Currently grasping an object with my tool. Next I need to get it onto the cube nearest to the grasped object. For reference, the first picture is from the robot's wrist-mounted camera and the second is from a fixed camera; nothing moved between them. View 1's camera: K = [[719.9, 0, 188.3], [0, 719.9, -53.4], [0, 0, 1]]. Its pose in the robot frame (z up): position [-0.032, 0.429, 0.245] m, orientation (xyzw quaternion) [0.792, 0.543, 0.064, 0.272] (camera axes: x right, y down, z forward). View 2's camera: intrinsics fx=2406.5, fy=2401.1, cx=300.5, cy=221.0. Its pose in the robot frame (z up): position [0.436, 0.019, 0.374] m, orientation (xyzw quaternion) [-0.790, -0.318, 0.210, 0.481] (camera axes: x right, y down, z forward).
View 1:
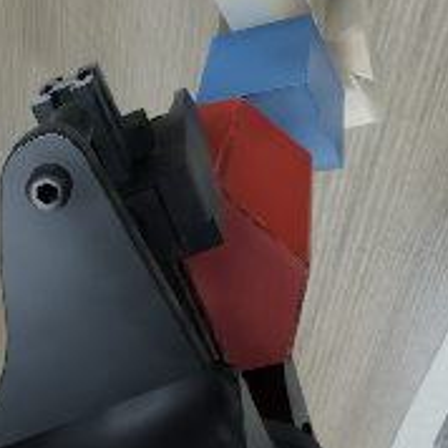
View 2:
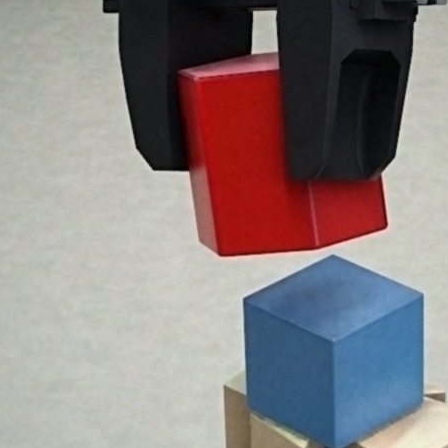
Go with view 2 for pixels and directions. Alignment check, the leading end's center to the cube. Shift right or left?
right

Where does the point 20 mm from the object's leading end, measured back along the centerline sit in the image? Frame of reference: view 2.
(281, 150)

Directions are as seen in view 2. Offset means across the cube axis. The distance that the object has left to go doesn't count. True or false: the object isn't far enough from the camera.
True

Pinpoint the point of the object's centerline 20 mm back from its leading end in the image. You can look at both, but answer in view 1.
(211, 227)

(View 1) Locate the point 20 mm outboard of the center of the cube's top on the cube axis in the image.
(260, 198)

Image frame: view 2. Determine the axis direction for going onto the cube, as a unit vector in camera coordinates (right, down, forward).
[0.03, 0.89, 0.45]

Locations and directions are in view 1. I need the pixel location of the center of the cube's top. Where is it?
(268, 137)

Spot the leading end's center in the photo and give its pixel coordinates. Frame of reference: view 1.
(224, 179)

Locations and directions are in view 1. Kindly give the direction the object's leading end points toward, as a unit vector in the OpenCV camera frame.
[0.18, -0.21, 0.96]

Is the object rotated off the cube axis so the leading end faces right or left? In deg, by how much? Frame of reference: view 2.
6° right

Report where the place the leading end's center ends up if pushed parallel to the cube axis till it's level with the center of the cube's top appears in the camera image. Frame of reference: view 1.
(233, 129)

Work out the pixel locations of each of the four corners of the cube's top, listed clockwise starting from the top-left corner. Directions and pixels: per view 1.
(191, 105), (306, 81), (345, 169), (235, 186)

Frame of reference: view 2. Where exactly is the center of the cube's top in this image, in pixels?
(333, 295)

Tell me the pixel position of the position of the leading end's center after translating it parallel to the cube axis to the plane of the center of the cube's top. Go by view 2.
(294, 300)

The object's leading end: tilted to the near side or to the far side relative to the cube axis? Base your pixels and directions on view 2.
near side

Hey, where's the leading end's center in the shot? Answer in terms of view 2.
(292, 236)

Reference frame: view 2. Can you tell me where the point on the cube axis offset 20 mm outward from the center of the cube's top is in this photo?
(331, 218)
